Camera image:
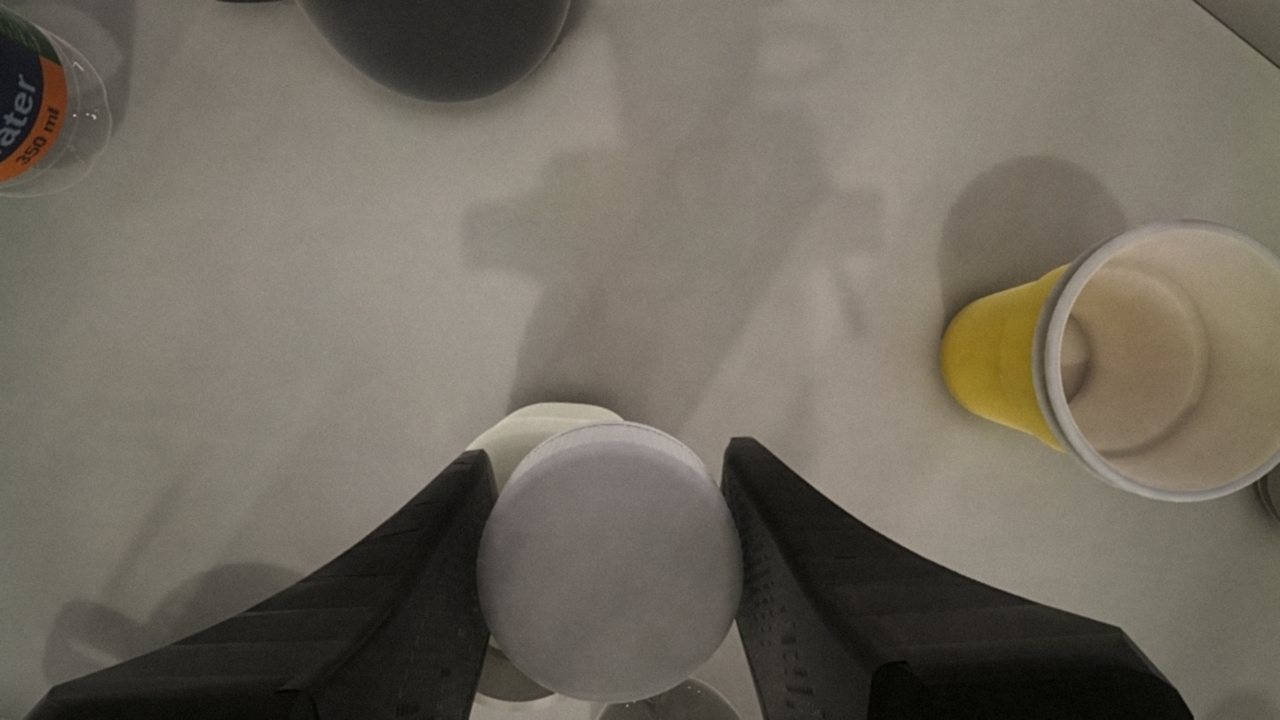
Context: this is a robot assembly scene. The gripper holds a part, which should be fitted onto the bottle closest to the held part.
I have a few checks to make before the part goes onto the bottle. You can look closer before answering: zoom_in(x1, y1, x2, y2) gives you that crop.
zoom_in(350, 30, 1040, 720)
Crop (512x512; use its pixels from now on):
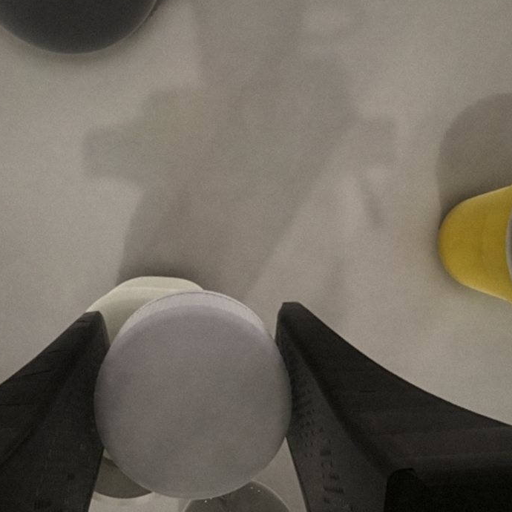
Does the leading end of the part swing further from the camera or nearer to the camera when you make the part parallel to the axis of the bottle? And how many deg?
3.6° further
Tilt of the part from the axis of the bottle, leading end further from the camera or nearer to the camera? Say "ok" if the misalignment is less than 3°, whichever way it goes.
Nearer
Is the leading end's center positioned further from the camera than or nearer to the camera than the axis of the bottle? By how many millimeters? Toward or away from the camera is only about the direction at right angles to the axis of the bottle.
16.8 mm nearer
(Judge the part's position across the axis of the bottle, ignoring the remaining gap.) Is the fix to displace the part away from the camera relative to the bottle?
Yes
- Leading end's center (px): x=194, y=376
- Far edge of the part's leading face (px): x=178, y=459
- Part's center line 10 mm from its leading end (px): x=193, y=392
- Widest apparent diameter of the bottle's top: 147 px
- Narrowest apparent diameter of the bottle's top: 143 px
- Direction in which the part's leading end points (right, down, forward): [-0.03, -0.07, 1.00]
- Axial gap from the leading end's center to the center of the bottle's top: 4.1 mm
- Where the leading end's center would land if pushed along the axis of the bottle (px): x=194, y=371
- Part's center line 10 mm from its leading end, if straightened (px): x=194, y=389
